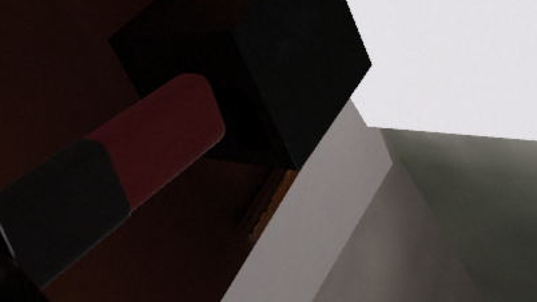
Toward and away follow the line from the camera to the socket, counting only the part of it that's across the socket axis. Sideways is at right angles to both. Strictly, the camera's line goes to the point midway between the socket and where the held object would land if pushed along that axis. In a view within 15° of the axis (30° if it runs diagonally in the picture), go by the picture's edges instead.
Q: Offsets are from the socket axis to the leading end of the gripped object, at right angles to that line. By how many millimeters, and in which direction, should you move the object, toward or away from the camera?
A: 3 mm away from the camera

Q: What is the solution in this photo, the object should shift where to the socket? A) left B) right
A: B

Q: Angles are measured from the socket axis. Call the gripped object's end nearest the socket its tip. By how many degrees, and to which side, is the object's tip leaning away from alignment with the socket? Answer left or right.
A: 8 degrees, right

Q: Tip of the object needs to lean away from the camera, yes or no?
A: No

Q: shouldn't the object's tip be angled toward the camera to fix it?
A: yes

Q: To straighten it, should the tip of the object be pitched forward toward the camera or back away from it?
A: The tip should be pitched forward toward the camera.
